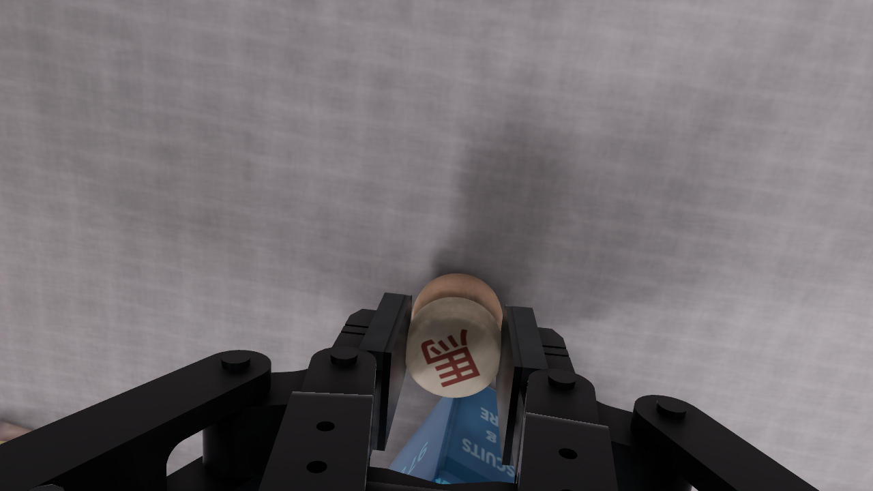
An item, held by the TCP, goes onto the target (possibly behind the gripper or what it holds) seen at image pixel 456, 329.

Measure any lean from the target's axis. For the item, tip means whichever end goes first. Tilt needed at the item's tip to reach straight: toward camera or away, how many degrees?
Toward, 2°
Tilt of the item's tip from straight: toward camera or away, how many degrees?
Away, 2°
